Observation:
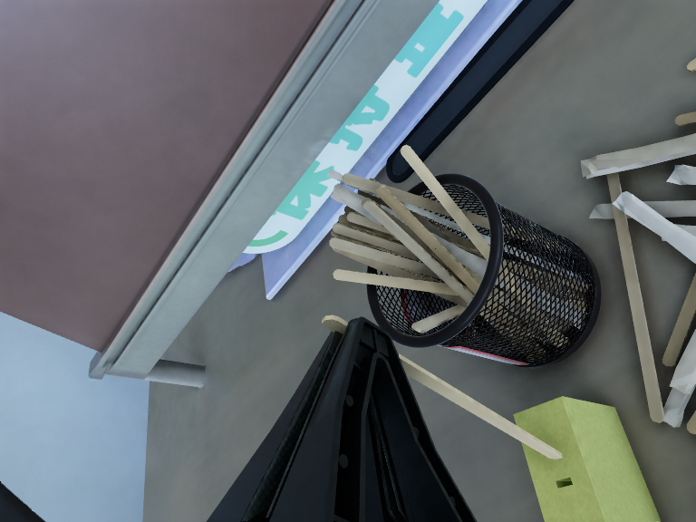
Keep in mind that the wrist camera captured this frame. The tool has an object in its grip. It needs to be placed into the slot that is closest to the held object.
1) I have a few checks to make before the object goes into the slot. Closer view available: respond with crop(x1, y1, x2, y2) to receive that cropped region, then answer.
crop(500, 400, 600, 500)
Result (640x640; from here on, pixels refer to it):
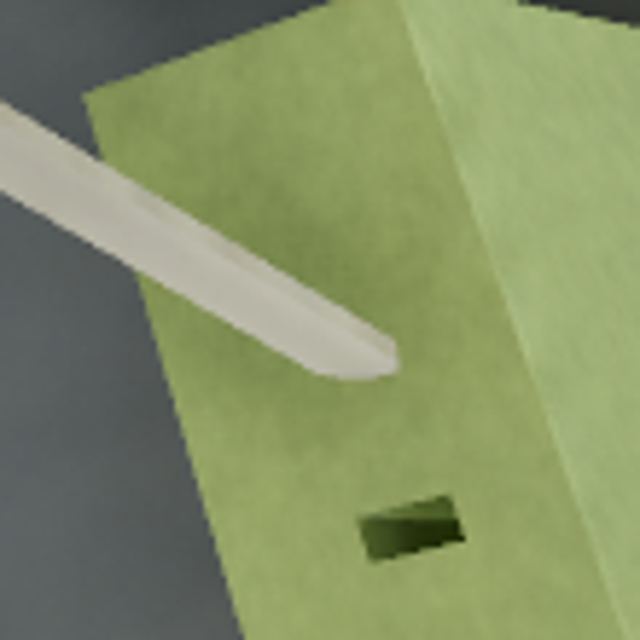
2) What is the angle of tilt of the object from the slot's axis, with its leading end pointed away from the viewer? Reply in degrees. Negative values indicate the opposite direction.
5
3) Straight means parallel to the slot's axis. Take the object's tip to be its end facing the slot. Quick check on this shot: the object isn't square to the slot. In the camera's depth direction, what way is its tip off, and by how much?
Away from the camera, 5°
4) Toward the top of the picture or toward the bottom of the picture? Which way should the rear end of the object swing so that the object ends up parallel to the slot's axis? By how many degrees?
down, 13°
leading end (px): [372, 366]
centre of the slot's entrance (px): [409, 529]
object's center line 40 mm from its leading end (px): [61, 183]
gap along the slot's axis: 5.2 mm
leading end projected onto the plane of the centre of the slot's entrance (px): [414, 370]
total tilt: 14°
